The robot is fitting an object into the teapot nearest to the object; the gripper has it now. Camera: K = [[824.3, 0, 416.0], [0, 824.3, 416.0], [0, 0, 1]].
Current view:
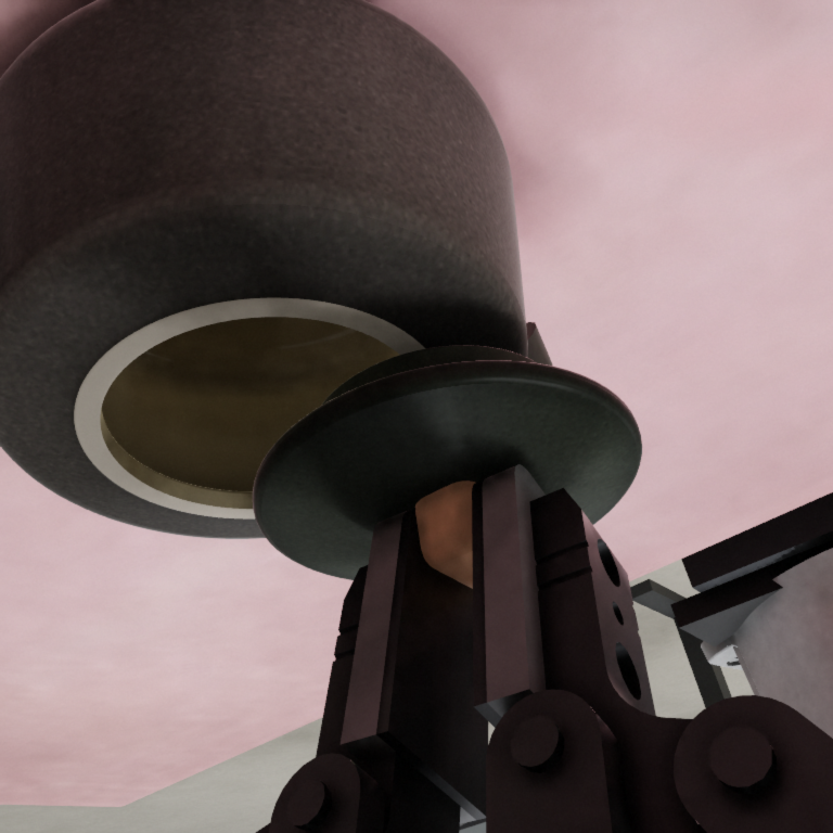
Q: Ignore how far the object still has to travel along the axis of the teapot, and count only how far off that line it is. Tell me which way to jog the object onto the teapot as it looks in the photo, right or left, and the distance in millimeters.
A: Left, 26.7 millimeters

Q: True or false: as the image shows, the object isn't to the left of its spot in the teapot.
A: True

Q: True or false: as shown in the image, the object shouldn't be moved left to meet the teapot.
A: False

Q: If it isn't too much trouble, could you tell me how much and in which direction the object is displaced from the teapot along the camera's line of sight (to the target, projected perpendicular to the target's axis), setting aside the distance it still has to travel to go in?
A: 3.6 mm away from the camera

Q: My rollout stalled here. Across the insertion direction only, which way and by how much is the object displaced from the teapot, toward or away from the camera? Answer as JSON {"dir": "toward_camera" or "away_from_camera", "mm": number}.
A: {"dir": "away_from_camera", "mm": 3.6}

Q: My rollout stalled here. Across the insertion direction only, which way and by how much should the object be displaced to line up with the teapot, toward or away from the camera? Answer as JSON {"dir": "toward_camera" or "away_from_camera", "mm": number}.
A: {"dir": "toward_camera", "mm": 3.6}
